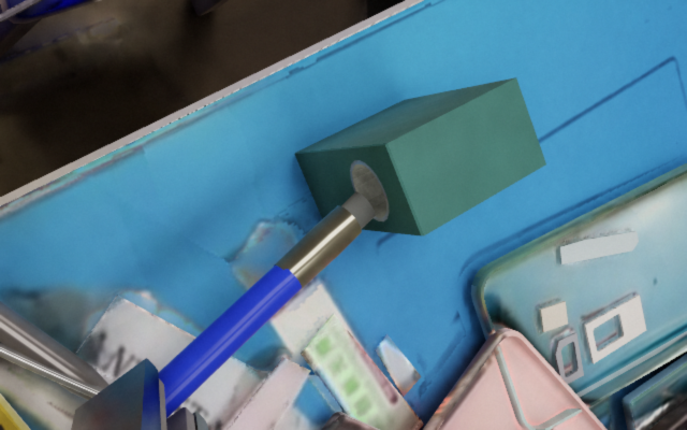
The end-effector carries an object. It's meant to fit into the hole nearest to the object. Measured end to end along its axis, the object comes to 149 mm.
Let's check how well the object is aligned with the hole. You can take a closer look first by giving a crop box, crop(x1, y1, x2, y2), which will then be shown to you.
crop(250, 130, 430, 310)
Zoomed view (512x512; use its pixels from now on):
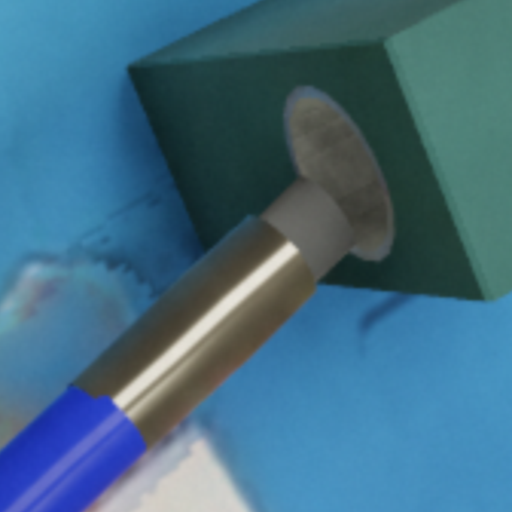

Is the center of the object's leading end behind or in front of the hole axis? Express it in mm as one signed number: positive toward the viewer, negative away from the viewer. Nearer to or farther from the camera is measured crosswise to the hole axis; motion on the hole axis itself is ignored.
0.5

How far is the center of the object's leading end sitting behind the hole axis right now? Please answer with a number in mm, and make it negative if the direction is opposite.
-0.5

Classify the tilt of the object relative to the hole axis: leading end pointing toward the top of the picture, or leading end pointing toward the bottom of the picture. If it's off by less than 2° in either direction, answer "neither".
up

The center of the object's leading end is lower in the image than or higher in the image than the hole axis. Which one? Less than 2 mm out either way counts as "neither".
lower

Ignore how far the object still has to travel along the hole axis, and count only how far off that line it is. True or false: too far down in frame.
True

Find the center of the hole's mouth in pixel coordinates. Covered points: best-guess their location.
(338, 174)

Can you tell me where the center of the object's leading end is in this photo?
(326, 211)

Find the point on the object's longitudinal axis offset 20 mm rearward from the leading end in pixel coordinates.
(169, 361)

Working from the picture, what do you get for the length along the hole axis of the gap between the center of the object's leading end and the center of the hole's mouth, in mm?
3.0

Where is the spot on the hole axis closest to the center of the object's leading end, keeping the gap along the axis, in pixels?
(311, 188)

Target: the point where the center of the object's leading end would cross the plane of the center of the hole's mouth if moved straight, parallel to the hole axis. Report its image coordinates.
(353, 197)
